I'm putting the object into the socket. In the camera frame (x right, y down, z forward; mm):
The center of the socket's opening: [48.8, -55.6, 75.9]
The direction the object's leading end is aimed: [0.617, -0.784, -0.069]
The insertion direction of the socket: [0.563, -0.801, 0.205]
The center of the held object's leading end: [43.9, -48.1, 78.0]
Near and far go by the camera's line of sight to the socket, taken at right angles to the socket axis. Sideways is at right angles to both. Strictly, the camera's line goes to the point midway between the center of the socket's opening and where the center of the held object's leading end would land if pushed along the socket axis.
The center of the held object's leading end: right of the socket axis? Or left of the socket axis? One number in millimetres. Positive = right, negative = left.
-0.2
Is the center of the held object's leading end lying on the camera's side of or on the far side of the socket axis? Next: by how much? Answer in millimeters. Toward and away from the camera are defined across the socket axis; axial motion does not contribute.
3.9 mm to the far side
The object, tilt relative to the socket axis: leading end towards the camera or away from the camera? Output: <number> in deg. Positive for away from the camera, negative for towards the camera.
-15
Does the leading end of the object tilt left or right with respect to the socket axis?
right
